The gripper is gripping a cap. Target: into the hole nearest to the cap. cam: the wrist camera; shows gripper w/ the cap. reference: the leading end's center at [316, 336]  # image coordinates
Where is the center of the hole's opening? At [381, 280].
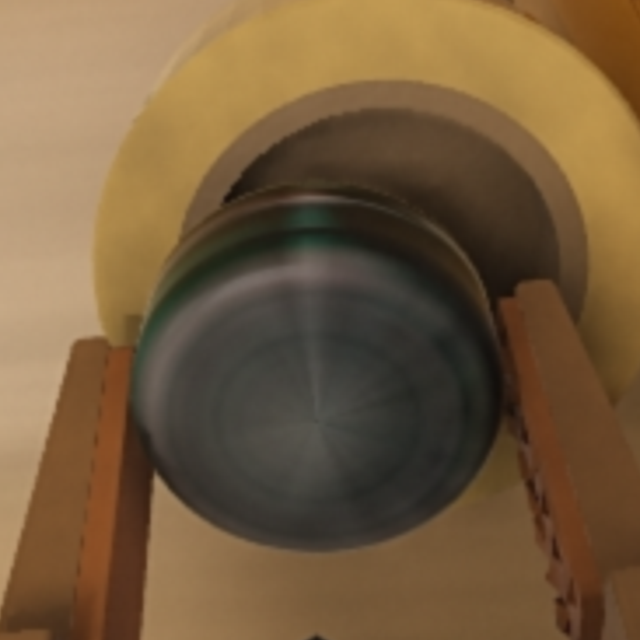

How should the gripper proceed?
Tilt the cap's tail end 4° toward the camera, pivoting on its leading end. Shift the cap 8.6 mm right and 4.0 mm toward the camera. Then slide it straight in.
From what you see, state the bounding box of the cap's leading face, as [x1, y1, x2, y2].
[146, 179, 489, 473]
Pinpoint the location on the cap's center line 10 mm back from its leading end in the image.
[318, 385]
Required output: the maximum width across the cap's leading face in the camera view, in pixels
343
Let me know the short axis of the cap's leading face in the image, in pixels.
293
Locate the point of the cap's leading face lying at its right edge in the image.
[489, 317]
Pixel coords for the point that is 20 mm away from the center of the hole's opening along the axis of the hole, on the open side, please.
[397, 362]
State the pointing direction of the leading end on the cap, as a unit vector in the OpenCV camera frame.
[0.02, -0.40, 0.92]
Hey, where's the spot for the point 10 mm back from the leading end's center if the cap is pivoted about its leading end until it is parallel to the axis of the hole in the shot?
[318, 379]
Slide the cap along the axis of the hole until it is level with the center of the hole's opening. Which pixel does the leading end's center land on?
[315, 317]
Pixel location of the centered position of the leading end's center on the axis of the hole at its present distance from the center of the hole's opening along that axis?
[384, 298]
